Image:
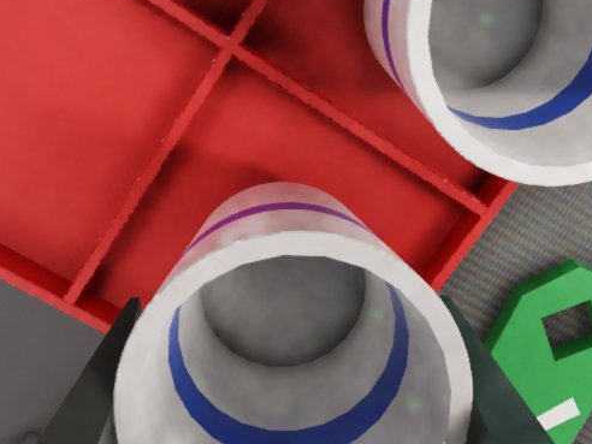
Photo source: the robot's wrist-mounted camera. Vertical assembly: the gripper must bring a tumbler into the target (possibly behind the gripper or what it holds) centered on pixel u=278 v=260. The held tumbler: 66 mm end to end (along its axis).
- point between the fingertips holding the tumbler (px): (289, 316)
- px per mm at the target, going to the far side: 3.6
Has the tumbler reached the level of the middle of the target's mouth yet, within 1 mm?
no
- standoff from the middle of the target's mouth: 9.3 mm
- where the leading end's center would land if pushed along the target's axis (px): (280, 256)
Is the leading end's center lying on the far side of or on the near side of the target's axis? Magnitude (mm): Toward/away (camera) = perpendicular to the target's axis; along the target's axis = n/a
1.1 mm to the near side
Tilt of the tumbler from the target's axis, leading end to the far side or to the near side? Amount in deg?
7° to the far side
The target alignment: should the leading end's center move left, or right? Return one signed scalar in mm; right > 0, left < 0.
-0.4
